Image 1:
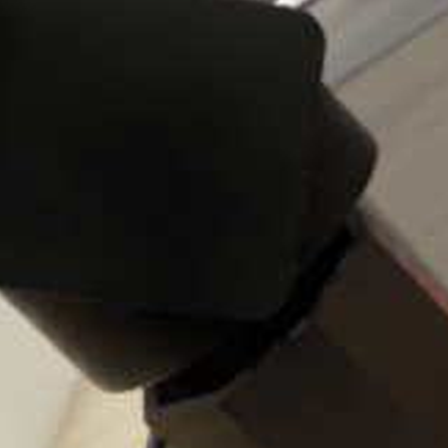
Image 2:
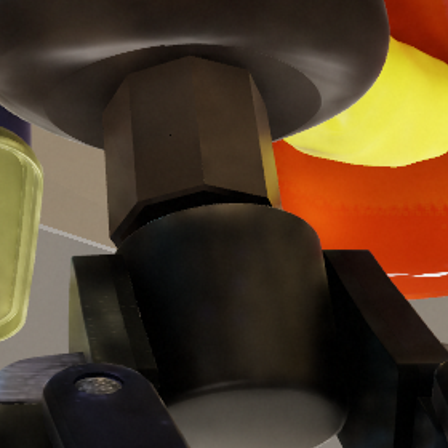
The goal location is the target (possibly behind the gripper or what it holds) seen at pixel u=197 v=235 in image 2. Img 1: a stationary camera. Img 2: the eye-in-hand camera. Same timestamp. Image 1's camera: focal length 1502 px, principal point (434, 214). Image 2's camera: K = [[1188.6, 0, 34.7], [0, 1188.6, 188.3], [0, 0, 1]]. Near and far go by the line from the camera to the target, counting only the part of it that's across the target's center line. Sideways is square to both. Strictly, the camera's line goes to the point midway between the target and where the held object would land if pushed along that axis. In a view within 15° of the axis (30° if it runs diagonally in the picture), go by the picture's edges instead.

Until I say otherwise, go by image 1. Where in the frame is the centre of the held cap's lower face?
(236, 260)
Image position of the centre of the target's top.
(250, 302)
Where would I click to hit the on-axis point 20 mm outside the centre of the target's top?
(76, 128)
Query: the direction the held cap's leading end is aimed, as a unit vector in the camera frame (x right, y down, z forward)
[0.61, 0.72, 0.34]
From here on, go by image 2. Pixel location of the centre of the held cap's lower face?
(214, 258)
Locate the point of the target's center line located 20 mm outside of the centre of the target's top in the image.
(211, 361)
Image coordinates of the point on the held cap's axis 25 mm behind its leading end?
(235, 421)
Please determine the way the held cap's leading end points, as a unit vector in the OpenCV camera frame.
[-0.03, -0.84, 0.55]
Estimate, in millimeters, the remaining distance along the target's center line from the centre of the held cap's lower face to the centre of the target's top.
2.6 mm
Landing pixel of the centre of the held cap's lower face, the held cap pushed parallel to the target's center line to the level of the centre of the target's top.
(212, 243)
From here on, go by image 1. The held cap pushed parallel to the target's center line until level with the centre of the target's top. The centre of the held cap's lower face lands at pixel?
(257, 281)
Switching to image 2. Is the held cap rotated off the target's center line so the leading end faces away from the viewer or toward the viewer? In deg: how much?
Toward, 2°
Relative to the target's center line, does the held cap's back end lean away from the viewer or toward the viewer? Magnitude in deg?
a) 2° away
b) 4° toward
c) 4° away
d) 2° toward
a
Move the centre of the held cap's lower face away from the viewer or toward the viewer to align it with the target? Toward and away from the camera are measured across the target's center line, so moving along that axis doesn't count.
Toward
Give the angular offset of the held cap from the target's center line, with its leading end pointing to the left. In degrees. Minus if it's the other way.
1
